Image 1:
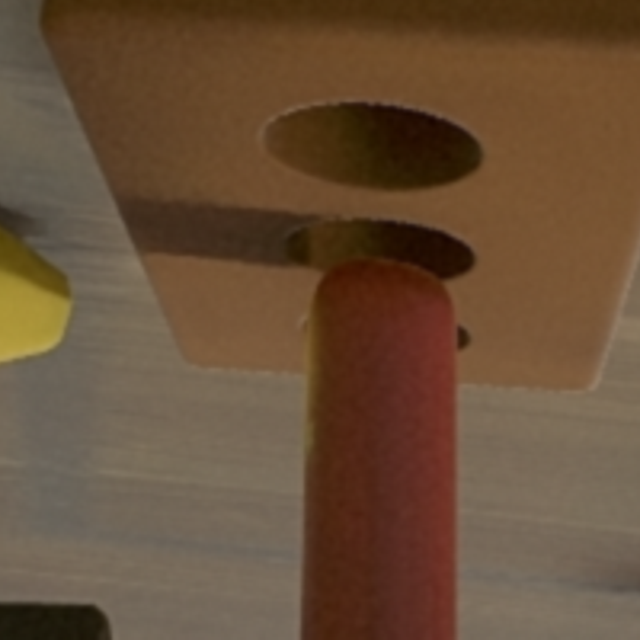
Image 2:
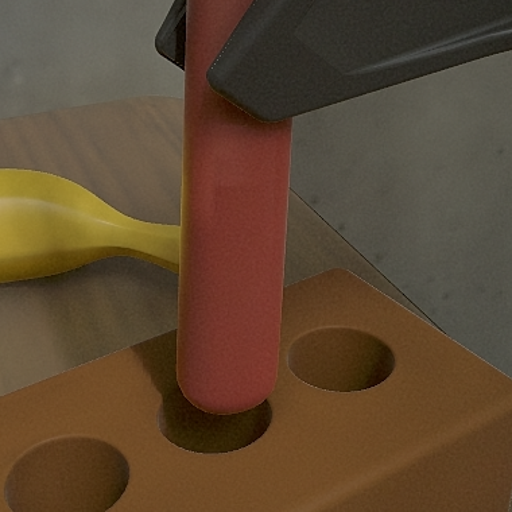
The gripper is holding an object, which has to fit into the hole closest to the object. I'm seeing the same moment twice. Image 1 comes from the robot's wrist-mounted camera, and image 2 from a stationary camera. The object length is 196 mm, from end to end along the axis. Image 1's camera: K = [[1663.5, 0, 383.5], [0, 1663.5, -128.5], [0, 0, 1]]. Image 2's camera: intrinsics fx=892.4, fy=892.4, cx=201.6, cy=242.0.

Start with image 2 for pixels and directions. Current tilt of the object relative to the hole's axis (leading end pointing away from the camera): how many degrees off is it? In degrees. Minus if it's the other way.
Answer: -2.6

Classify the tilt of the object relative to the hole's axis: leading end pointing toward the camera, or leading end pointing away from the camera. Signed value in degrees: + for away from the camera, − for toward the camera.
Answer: -2.6

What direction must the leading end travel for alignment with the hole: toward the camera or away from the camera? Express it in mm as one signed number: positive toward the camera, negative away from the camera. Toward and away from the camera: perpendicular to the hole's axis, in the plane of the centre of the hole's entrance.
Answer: 0.5

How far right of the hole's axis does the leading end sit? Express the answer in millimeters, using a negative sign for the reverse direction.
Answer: 2.1

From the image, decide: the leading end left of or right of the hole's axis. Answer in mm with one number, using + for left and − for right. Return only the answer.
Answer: -2.1

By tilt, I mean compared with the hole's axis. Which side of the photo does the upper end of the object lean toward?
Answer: The right.

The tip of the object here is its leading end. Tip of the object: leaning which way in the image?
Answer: Left
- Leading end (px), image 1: [382, 268]
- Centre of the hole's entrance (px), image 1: [378, 253]
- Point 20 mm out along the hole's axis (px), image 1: [364, 449]
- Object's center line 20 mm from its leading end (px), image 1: [364, 464]
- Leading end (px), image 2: [225, 400]
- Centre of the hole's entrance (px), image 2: [213, 413]
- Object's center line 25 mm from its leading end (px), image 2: [227, 274]
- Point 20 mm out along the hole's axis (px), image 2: [209, 318]
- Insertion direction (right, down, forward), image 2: [0.04, 0.87, 0.49]
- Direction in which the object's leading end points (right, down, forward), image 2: [0.00, 0.89, 0.45]
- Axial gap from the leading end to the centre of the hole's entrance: 2.3 mm
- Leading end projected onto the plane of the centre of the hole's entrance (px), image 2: [225, 410]
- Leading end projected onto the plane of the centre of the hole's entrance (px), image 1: [383, 246]

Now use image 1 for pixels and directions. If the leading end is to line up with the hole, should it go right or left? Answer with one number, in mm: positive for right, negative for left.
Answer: -0.5
